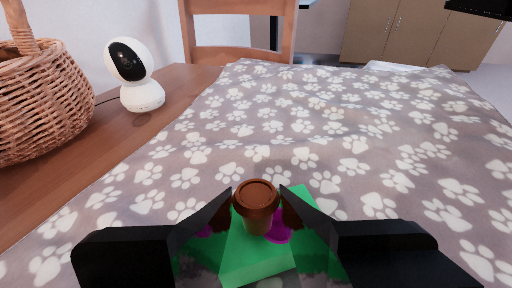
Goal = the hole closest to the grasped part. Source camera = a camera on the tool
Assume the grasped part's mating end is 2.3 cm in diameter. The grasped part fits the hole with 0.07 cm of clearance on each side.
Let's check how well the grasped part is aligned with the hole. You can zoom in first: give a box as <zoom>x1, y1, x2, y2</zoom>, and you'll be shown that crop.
<zoom>180, 138, 330, 288</zoom>
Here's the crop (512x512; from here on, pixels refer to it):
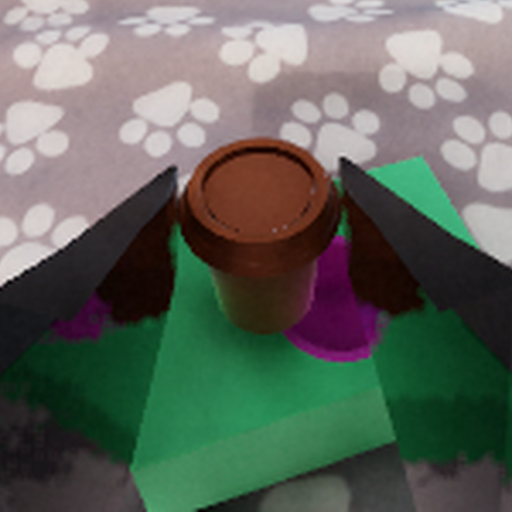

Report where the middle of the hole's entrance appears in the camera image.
(337, 294)

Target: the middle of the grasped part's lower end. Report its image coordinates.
(265, 294)

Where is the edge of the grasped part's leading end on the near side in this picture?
(263, 338)

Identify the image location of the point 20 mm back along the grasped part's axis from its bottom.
(261, 230)

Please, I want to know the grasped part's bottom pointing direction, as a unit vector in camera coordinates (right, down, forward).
[0.05, 0.84, 0.55]

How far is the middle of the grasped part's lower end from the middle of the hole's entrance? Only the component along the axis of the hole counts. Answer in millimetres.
2.5 mm

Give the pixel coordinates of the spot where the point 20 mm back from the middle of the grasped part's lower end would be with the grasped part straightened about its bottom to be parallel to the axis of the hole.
(262, 238)

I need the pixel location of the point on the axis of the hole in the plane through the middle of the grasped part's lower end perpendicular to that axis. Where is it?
(337, 287)

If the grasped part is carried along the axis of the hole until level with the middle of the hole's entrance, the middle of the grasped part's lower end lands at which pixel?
(266, 301)

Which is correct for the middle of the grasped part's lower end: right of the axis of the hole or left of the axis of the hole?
left

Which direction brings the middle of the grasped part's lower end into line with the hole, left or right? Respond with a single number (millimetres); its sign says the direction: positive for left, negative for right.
-15.0

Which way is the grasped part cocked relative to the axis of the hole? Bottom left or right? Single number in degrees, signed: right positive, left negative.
0.7

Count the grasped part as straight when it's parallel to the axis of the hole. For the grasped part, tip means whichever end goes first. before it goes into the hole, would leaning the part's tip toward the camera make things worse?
yes

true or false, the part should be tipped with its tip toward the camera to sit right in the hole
false
